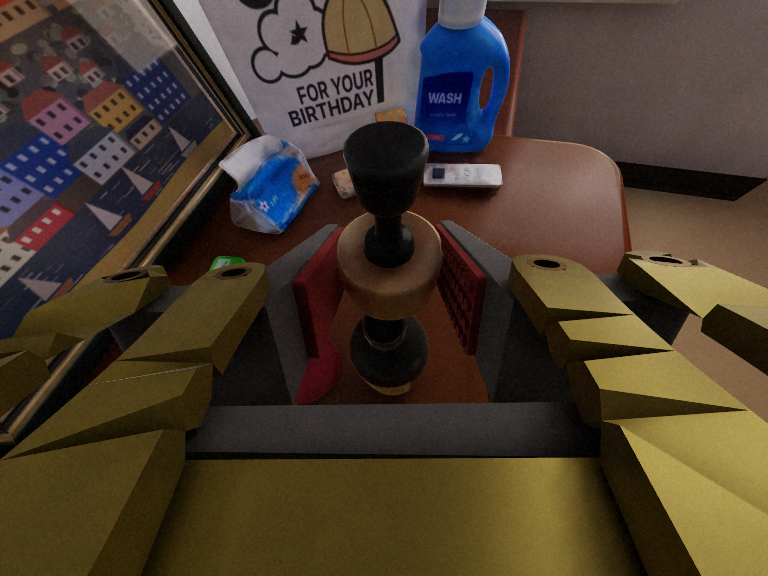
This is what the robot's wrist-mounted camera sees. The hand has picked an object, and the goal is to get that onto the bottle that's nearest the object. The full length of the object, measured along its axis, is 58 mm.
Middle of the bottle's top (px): (383, 323)
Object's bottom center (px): (390, 279)
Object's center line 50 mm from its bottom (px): (386, 174)
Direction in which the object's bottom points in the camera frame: [0.04, 0.48, 0.87]
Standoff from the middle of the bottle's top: 80 mm
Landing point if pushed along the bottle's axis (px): (395, 333)
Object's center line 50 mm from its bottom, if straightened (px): (380, 181)
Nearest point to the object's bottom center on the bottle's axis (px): (370, 264)
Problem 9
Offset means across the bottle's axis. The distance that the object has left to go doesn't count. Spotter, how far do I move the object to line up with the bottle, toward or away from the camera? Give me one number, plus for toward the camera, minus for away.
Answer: -9 mm
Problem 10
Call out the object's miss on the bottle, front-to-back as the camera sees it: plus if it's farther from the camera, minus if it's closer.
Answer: -9 mm
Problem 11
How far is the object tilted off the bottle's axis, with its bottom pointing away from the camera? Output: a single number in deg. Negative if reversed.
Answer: -2
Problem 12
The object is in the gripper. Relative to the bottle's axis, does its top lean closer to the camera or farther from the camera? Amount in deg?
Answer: Farther, 2°
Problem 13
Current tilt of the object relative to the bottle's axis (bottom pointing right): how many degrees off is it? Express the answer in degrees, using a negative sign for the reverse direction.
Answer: -2
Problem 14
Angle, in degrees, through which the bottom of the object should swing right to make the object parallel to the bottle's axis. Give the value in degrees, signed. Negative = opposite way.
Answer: 2
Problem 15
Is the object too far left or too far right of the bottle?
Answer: right
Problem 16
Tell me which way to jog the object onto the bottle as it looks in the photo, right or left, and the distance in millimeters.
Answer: Left, 7 millimeters
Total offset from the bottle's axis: 11 mm
